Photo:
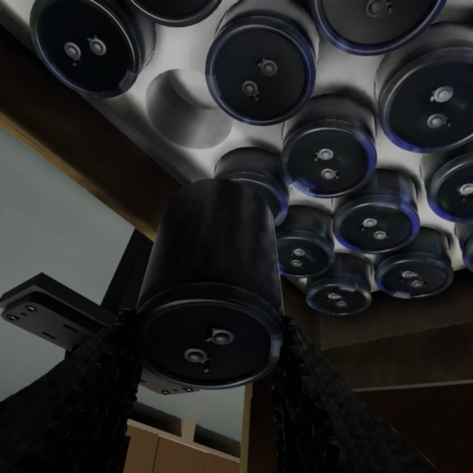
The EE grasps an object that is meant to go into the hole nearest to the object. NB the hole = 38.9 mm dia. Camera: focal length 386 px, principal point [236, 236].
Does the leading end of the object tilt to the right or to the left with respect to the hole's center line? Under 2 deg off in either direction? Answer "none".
Left
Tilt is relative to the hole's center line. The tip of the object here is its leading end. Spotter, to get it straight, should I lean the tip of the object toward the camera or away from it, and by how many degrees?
Toward the camera, 14.7°
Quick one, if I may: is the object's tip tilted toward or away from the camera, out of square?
Away
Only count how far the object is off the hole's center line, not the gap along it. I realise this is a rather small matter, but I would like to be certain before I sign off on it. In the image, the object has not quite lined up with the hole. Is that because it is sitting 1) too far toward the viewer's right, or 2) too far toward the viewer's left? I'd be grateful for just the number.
1
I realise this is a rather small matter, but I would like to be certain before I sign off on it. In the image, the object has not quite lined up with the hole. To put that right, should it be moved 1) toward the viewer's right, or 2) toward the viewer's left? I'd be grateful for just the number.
2
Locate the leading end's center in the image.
[217, 225]
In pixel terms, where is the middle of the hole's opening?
[188, 112]
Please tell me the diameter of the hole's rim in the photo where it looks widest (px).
93
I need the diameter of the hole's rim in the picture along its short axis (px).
74
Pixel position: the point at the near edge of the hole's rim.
[199, 73]
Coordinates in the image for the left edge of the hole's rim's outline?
[145, 95]
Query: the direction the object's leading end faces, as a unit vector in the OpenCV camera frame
[0.01, -0.62, 0.78]
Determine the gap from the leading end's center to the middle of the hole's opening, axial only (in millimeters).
59.9
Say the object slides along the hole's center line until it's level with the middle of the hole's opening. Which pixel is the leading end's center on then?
[245, 124]
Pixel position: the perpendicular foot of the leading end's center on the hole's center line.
[145, 210]
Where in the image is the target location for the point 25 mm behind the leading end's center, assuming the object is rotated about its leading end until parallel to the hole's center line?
[201, 287]
